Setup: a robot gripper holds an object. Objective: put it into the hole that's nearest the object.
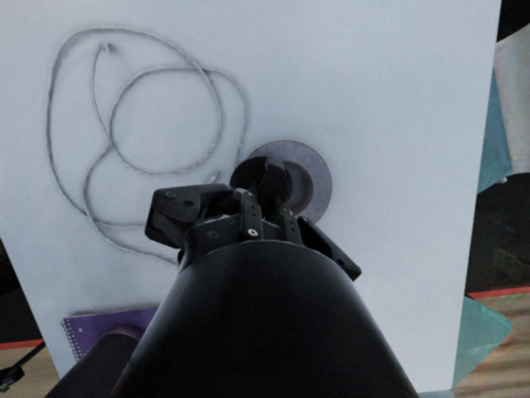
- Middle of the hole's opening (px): (284, 190)
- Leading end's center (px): (261, 185)
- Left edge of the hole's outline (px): (254, 190)
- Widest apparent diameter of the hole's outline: 59 px
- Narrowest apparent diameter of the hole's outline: 57 px
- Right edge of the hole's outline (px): (313, 190)
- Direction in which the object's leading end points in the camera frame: [-0.03, -0.38, 0.92]
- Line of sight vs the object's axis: 18°

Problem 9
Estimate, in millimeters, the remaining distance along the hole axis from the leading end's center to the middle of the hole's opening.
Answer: Can't tell exactly when looking along the axis: roughly 0 to 11 mm. A look from the side would settle it.
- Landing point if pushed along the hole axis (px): (261, 184)

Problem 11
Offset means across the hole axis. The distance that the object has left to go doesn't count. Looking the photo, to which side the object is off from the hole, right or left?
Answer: Left

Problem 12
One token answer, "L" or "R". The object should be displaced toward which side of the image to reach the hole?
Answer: R

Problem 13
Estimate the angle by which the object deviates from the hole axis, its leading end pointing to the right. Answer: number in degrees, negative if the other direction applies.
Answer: 0

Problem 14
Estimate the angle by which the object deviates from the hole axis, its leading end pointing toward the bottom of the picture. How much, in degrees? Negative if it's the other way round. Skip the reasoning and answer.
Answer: -11

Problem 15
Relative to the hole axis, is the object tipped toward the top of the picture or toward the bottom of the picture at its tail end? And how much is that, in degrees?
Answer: Down, 11°

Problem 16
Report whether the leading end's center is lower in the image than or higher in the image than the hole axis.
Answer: Higher

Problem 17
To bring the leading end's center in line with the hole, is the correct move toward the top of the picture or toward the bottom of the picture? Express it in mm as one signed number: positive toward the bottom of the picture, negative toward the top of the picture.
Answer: 8
